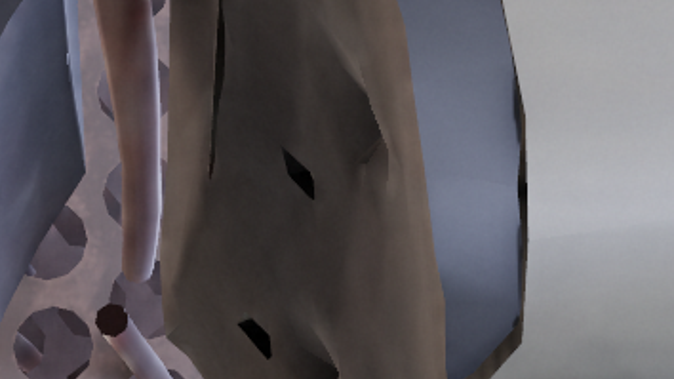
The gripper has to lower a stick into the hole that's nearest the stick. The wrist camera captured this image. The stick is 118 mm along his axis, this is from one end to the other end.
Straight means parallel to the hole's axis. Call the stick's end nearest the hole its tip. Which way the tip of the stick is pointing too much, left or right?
It points too much to the left.
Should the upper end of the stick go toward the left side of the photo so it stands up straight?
Yes
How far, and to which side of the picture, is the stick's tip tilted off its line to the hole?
4° to the left
